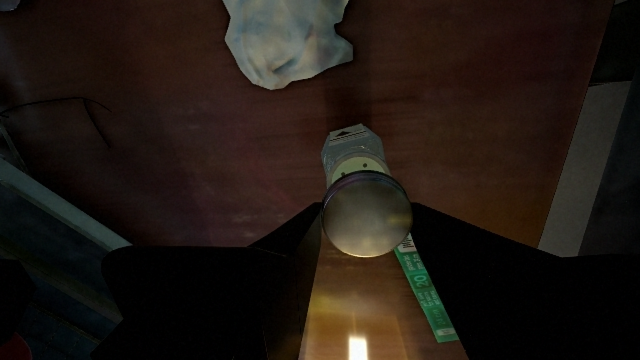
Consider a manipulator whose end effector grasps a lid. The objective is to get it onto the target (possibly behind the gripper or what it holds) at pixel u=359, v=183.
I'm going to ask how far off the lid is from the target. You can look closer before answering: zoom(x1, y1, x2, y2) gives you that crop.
zoom(300, 120, 480, 300)
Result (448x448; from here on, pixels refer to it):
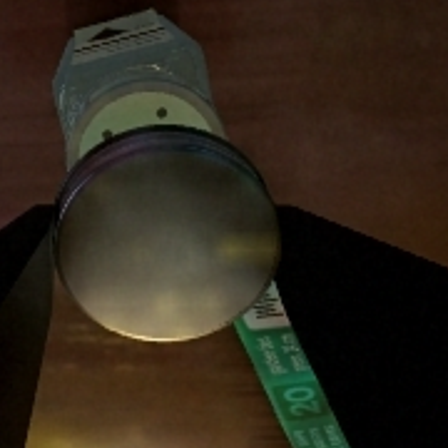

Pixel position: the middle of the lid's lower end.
(159, 225)

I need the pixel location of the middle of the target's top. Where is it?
(147, 158)

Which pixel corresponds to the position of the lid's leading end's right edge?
(270, 202)

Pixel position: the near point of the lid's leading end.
(134, 126)

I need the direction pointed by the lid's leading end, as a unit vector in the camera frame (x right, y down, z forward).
[0.08, -0.35, 0.93]

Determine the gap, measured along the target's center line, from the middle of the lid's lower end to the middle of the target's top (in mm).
20.7

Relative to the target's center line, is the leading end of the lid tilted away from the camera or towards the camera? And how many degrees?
0.3° towards

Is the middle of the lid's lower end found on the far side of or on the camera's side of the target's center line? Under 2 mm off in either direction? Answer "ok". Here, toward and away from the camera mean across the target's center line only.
far side

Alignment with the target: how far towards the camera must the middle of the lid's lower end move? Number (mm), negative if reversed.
6.9

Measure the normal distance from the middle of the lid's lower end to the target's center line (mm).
7.0
